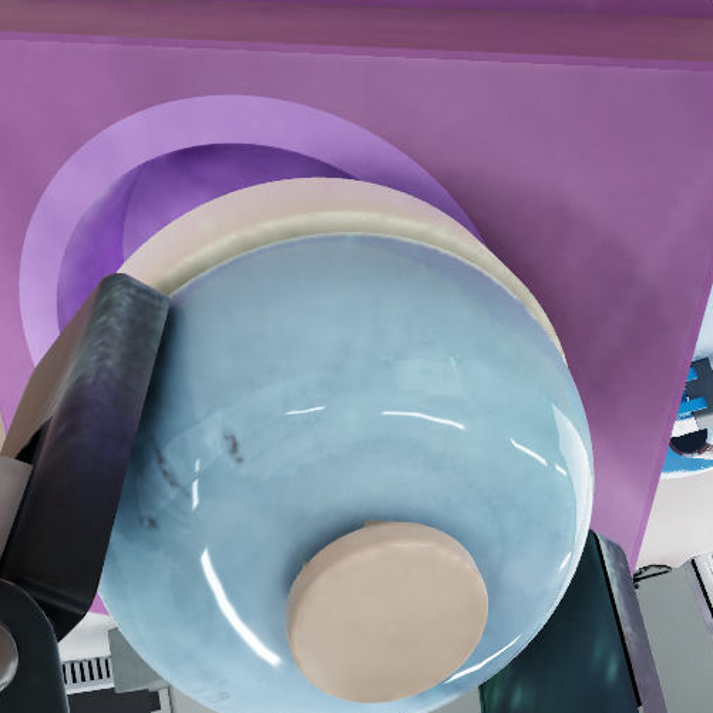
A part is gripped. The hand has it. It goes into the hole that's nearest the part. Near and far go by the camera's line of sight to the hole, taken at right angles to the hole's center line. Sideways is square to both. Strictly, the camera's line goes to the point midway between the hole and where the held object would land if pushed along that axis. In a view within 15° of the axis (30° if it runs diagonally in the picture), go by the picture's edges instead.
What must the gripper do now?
Swing the part's rear end 18 degrees to the left and 16 degrees further from the camera, pivoting on its leading end. Move the part 11 mm to the left and 5 mm further from the camera. Then push it straight in.
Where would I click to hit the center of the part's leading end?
x=309, y=413
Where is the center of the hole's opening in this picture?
x=255, y=354
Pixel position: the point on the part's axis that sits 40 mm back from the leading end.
x=378, y=592
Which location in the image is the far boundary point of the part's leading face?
x=238, y=598
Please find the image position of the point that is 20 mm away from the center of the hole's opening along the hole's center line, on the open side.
x=217, y=425
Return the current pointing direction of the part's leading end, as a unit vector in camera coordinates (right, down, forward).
[-0.18, -0.42, 0.89]
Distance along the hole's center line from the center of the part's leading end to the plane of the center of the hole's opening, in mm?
15 mm
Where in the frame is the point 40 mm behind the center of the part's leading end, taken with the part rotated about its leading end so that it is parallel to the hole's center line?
x=225, y=627
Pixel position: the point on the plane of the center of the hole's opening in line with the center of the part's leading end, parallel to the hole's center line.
x=330, y=358
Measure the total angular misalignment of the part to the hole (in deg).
24 degrees
